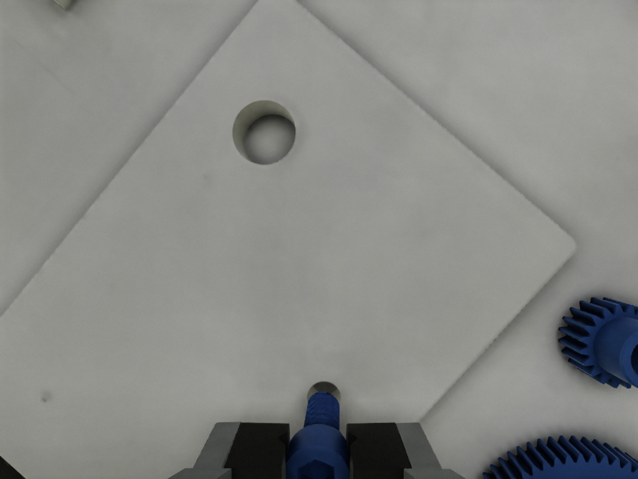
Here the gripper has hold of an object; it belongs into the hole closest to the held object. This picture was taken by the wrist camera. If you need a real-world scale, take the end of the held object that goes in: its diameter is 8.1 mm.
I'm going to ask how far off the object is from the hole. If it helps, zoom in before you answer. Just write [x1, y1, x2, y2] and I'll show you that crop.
[260, 349, 390, 479]
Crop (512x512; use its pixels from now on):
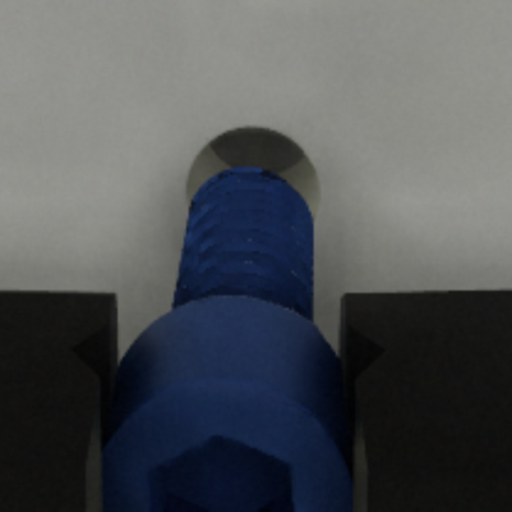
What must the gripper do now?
Move the object 1 mm further from the camera. Then guide it straight in.
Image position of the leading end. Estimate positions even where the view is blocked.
(250,225)
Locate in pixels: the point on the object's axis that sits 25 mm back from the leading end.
(227,470)
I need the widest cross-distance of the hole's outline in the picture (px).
132 px
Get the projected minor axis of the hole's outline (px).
128 px
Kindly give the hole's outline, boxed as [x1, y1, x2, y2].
[187, 129, 318, 258]
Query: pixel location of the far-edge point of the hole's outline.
(247,258)
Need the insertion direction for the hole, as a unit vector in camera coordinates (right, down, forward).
[0.05, -0.04, 1.00]
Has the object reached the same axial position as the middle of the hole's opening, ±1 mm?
no
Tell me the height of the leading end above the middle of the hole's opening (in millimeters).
7 mm
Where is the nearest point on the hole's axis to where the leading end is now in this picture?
(248,239)
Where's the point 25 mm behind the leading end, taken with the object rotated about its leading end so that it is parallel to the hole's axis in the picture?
(229,458)
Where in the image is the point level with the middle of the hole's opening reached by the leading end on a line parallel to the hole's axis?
(254,180)
